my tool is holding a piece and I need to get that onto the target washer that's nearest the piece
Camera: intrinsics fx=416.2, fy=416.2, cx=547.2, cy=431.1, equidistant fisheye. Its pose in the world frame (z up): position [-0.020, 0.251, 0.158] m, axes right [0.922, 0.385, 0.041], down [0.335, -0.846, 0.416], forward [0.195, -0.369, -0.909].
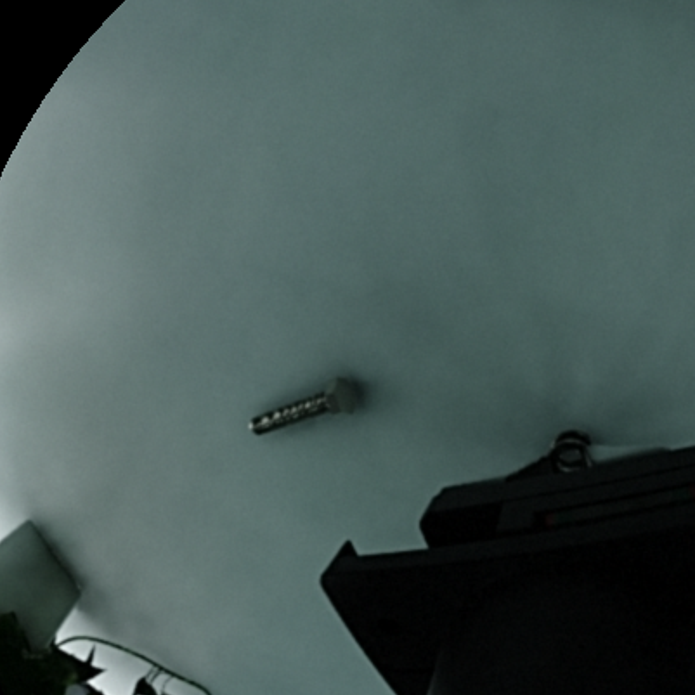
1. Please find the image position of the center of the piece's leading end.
(570, 460)
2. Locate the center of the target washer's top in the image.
(572, 450)
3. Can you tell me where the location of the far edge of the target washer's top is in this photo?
(576, 469)
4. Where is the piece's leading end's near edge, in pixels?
(565, 439)
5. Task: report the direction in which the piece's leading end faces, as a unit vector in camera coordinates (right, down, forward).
[0.02, -0.41, 0.91]
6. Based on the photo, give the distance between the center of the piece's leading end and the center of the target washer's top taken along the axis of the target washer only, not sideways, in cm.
1.43
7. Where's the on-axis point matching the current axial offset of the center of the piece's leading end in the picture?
(575, 466)
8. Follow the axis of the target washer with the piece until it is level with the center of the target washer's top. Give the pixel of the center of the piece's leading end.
(567, 445)
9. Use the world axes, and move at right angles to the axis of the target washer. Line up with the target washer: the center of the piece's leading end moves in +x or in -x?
+x
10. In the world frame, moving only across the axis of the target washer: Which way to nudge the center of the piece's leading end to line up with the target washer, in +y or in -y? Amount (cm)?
0.19 cm -y
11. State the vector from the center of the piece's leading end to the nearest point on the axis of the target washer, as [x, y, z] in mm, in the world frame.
[3.4, -1.9, 0.0]
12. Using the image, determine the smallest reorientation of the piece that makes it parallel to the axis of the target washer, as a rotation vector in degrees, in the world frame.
[-1, 3, 0]
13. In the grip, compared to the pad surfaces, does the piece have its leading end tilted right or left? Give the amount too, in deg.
Hard to tell from this view: probably between 21.0° left and 63.0° right. A closer look or another angle would help.
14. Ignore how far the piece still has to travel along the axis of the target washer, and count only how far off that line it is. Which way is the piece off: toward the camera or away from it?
Toward the camera, 3.5 mm.
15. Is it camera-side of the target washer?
Yes.
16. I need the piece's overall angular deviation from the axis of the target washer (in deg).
3.3
